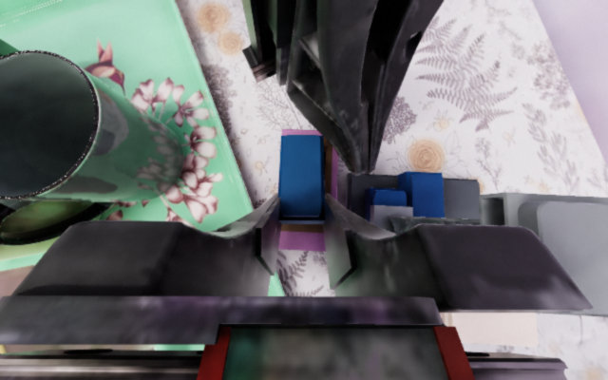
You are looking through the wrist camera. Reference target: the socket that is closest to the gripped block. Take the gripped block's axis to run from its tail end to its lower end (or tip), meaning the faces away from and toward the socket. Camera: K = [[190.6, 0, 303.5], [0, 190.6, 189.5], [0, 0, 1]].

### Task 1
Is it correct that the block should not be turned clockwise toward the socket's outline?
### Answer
No

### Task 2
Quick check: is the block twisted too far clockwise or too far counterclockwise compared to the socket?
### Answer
counterclockwise

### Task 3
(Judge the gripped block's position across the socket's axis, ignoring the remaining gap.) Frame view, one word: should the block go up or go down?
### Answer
up

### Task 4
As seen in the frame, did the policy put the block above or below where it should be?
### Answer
Below

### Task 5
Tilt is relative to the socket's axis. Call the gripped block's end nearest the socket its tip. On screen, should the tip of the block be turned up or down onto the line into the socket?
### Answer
up

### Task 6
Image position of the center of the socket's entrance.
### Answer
(306, 183)

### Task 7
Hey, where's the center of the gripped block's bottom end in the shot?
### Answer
(302, 183)

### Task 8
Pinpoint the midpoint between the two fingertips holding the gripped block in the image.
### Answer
(301, 190)

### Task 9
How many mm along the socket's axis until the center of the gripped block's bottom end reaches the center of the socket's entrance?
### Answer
Can't tell exactly when looking along the axis: roughly 0 to 17 mm. A look from the side would settle it.

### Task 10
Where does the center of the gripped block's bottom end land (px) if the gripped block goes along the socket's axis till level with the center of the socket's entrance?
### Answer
(302, 185)
